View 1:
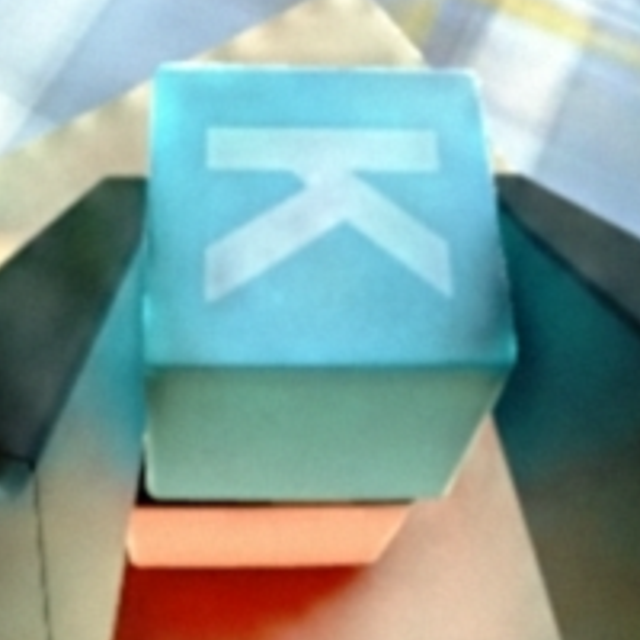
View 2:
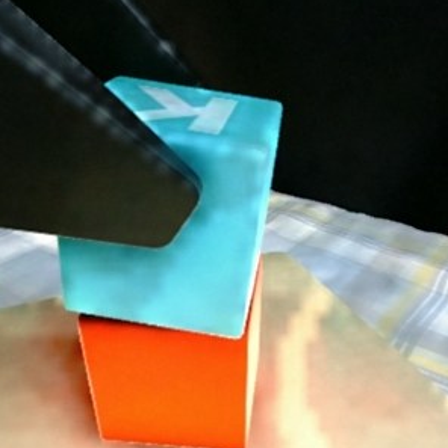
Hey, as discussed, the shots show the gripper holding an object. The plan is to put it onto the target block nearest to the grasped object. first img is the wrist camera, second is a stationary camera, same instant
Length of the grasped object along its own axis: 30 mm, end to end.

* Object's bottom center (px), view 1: [296, 368]
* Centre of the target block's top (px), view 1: [267, 369]
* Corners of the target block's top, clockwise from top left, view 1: [124, 239], [399, 237], [420, 504], [119, 509]
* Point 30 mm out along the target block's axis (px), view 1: [289, 242]
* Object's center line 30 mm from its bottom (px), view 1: [325, 205]
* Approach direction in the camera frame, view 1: [0.02, 0.56, 0.83]
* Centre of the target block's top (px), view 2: [179, 279]
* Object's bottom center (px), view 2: [172, 279]
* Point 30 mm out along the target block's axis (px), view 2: [168, 114]
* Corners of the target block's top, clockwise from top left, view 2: [124, 238], [262, 247], [249, 331], [73, 319]
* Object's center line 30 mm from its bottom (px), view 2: [180, 111]
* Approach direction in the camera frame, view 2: [-0.03, 0.83, 0.56]
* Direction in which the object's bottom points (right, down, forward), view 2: [-0.13, 0.81, 0.57]
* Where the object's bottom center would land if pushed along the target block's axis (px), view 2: [173, 286]
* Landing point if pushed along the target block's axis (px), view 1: [295, 373]

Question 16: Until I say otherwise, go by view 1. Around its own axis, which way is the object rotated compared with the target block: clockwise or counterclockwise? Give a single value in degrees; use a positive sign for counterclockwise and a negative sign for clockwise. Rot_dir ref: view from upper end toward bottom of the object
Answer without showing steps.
-1

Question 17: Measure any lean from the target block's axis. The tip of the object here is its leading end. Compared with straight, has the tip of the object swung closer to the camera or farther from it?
closer

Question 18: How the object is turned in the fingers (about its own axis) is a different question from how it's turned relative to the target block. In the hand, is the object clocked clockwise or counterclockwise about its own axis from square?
Clockwise

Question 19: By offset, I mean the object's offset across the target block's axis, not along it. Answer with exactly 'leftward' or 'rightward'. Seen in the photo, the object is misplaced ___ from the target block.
rightward

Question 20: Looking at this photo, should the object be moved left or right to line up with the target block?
It should be moved left.

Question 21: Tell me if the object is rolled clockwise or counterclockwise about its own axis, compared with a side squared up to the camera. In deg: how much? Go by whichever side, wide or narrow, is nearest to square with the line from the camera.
Counterclockwise, 10 degrees
